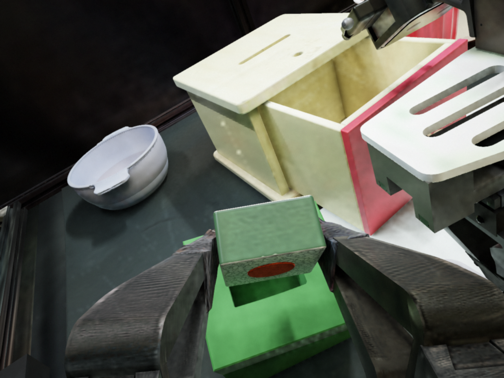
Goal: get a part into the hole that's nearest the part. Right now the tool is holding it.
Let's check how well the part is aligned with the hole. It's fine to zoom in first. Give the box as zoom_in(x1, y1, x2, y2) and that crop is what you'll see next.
zoom_in(200, 200, 350, 350)
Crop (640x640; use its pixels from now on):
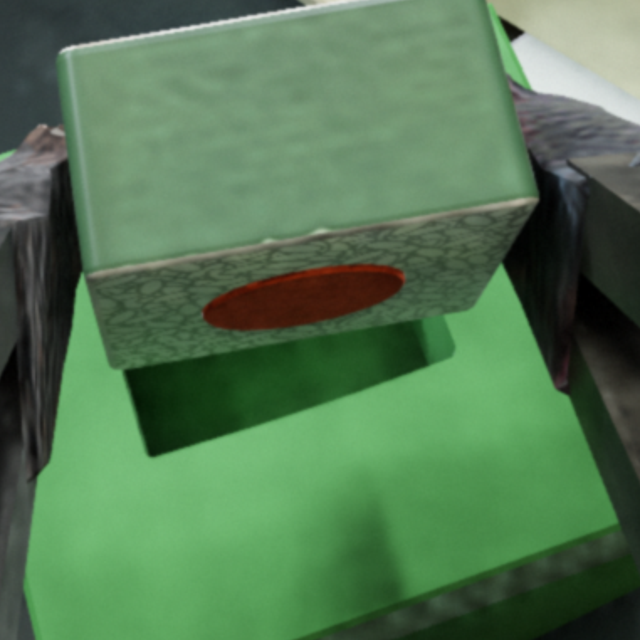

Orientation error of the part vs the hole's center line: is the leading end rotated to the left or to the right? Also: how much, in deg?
left, 1°

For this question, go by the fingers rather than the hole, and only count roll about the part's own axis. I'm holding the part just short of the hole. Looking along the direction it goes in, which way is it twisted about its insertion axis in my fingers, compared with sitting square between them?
Counterclockwise

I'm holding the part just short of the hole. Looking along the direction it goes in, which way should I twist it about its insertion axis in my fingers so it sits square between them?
Clockwise

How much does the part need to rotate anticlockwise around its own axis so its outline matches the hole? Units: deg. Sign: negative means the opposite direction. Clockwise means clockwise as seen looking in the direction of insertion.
8

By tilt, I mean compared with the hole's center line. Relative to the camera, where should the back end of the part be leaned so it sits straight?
Away from the camera

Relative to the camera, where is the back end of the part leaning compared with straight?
Toward the camera
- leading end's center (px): (274, 238)
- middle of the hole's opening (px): (274, 317)
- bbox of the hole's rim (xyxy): [95, 184, 460, 463]
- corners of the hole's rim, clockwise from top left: (95, 279), (390, 184), (460, 357), (148, 463)
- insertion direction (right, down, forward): [0.03, 0.50, 0.87]
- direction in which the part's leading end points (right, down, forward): [0.01, 0.43, 0.90]
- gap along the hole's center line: 29.5 mm
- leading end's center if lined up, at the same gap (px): (273, 236)
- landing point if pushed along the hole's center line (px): (275, 319)
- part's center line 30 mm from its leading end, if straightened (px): (273, 123)
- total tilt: 4°
